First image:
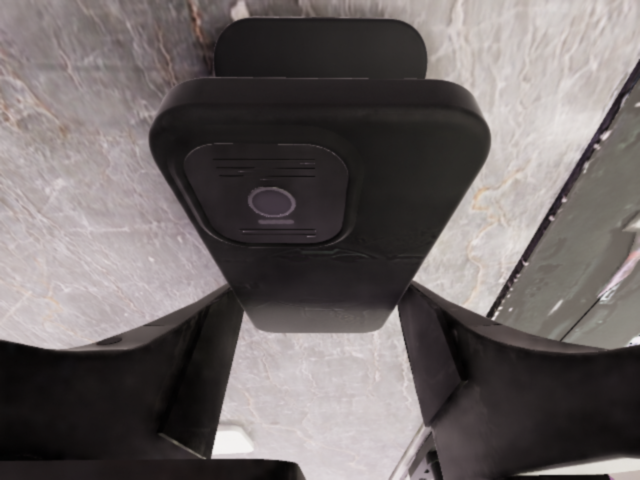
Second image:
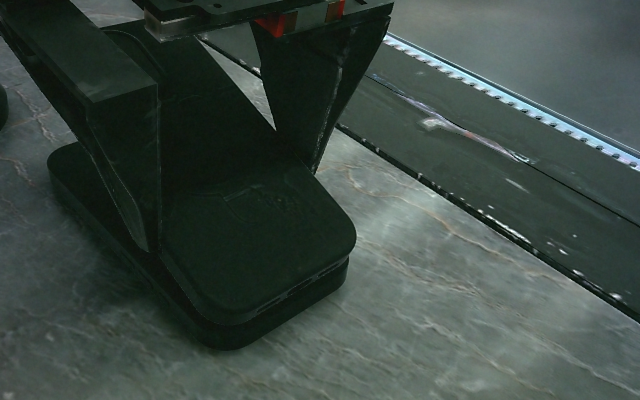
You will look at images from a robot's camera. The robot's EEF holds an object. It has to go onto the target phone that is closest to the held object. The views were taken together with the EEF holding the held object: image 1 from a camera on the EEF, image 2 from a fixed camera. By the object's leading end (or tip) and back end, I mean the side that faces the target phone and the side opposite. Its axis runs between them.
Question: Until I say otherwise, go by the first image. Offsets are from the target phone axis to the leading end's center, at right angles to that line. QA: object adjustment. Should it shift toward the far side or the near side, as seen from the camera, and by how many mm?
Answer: Near side, 3.1 mm
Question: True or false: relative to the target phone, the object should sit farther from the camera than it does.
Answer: False
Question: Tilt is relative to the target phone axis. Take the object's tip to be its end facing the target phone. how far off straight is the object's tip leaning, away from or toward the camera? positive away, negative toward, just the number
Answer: -19°
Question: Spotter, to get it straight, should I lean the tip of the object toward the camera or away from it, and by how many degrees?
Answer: Away from the camera, 19°
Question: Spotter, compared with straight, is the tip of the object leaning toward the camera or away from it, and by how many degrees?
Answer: Toward the camera, 19°
